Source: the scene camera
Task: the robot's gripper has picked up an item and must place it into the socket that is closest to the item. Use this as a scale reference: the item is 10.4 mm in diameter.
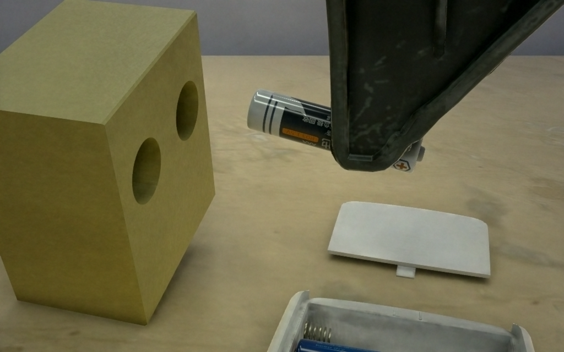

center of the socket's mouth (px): [187, 110]
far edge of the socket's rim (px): [197, 112]
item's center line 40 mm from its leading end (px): [409, 150]
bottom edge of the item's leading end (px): [247, 128]
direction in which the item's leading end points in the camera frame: [-0.95, -0.27, 0.16]
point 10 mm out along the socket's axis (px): [224, 115]
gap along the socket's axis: 17 mm
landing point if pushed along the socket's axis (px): [187, 100]
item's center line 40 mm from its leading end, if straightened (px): [413, 128]
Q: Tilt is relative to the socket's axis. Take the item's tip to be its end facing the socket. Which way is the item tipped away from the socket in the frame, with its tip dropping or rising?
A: rising
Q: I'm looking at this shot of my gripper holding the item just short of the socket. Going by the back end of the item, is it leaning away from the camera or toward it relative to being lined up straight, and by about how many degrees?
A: Away from the camera, 2°
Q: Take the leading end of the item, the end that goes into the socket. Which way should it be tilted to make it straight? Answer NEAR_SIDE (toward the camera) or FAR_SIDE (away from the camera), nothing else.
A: FAR_SIDE
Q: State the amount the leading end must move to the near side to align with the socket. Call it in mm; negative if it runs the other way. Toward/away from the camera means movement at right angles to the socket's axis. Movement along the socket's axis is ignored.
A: -1
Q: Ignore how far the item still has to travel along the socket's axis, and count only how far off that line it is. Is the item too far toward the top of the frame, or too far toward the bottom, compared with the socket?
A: Too far toward the top
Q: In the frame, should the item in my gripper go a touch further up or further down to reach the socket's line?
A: down
